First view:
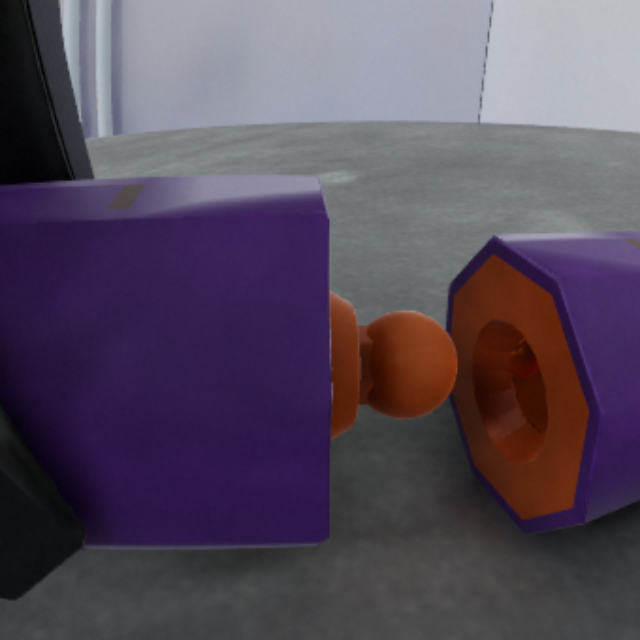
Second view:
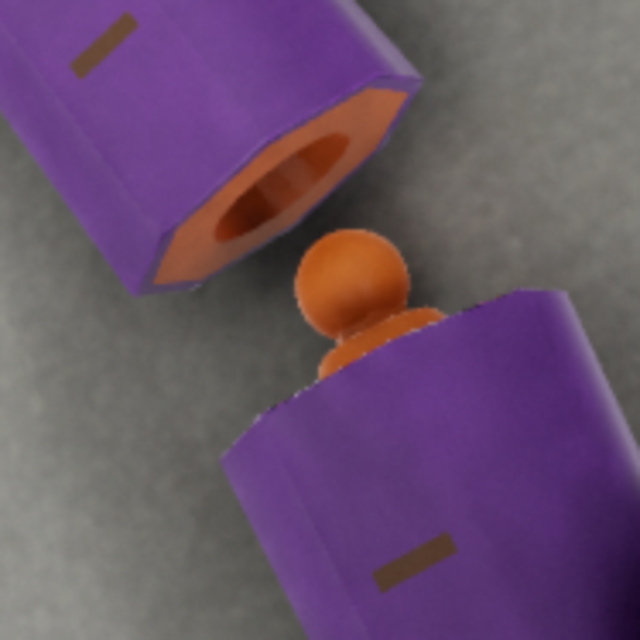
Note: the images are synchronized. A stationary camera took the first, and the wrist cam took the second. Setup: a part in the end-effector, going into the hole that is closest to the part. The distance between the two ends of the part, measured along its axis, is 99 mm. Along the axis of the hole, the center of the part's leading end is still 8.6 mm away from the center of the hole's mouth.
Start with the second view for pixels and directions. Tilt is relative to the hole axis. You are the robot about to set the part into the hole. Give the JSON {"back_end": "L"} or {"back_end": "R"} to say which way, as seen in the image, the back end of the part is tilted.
{"back_end": "L"}
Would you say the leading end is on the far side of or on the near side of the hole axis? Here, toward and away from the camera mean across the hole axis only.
Near side
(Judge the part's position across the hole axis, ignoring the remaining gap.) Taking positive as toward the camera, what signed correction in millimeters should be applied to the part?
-7.3 mm
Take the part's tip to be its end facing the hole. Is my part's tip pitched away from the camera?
Yes.
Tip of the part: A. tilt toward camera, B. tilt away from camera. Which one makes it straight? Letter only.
A
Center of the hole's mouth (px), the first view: (507, 391)
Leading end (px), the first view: (455, 364)
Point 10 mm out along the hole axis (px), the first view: (430, 410)
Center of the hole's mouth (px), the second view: (281, 186)
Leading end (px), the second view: (328, 236)
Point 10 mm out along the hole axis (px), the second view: (342, 260)
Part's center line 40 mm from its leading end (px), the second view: (509, 610)
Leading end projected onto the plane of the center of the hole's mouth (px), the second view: (275, 169)
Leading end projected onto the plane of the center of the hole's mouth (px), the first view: (524, 350)
